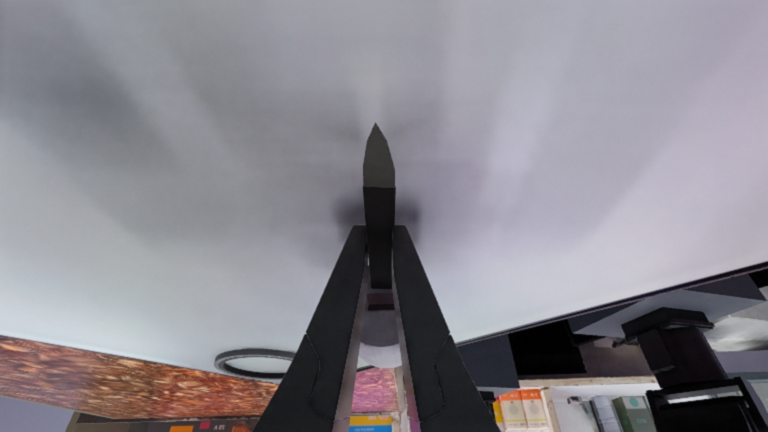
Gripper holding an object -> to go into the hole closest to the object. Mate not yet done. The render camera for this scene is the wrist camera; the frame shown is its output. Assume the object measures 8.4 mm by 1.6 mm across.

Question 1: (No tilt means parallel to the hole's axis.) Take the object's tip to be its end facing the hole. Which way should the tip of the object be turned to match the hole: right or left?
Right

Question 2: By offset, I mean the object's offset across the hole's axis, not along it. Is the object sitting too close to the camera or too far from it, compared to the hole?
Too far

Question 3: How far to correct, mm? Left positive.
0.7 mm

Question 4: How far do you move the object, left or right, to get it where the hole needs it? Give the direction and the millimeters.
0.7 mm left
